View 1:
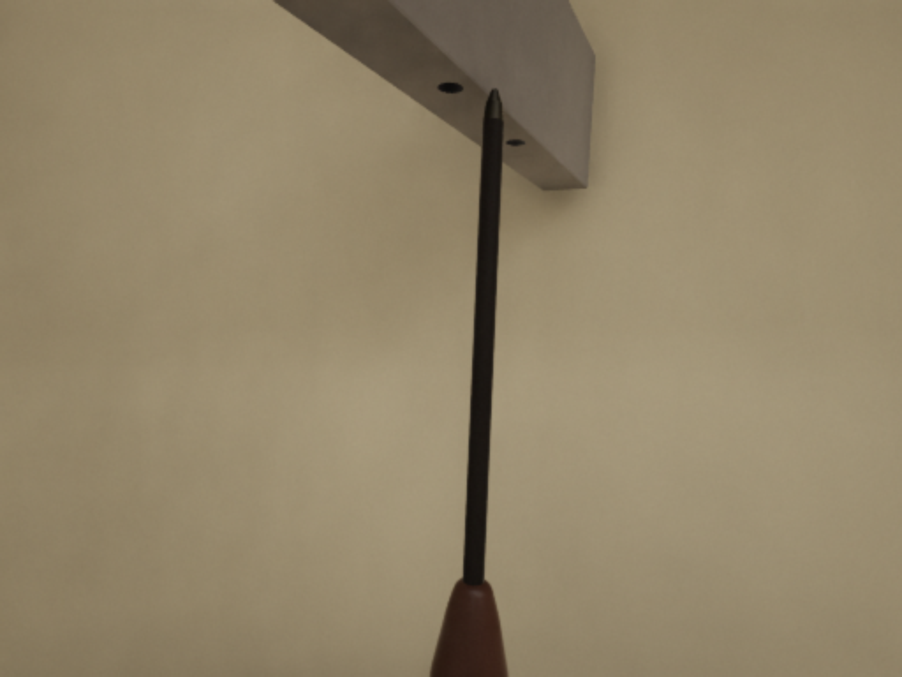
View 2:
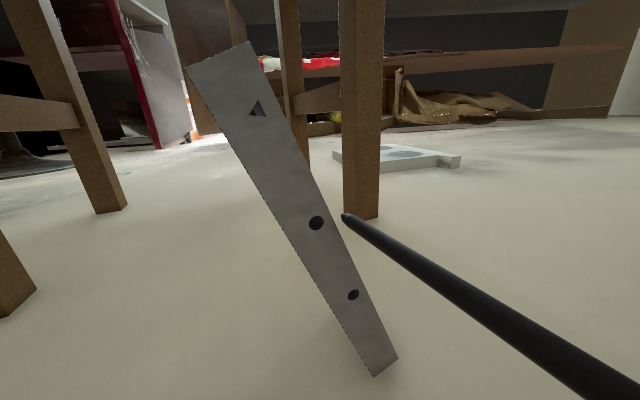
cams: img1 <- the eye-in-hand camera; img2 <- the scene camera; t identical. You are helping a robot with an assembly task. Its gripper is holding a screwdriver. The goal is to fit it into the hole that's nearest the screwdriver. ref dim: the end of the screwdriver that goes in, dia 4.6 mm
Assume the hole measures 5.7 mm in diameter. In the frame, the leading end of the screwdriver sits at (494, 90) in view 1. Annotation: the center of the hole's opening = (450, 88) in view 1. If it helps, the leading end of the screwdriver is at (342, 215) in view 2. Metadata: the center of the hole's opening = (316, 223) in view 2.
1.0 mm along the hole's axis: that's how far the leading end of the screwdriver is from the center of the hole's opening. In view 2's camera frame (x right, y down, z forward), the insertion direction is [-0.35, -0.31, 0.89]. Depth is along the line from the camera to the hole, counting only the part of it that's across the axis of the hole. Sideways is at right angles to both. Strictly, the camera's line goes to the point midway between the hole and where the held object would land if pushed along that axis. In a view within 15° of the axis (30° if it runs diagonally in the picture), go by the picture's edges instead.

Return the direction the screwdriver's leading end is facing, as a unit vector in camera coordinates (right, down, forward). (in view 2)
[-0.35, -0.23, 0.91]

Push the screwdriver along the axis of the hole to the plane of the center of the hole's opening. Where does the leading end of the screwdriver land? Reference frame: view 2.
(341, 214)

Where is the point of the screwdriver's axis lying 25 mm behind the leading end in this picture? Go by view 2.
(384, 243)

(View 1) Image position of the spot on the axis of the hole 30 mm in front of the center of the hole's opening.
(444, 226)

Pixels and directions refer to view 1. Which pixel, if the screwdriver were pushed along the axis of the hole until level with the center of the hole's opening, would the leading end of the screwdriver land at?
(494, 85)

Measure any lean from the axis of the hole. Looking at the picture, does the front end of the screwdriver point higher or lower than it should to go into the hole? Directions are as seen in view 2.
lower

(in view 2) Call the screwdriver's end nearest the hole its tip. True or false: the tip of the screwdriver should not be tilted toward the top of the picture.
False

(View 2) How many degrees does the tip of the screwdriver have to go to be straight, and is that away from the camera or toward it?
3°, toward the camera

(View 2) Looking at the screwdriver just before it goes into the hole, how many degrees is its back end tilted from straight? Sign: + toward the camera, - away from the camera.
+3°

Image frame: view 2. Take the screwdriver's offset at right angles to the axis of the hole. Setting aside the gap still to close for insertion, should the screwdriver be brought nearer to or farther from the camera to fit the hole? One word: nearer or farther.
nearer

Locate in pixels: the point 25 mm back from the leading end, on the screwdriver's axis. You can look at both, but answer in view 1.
(489, 206)

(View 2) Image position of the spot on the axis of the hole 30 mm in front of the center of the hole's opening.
(358, 273)
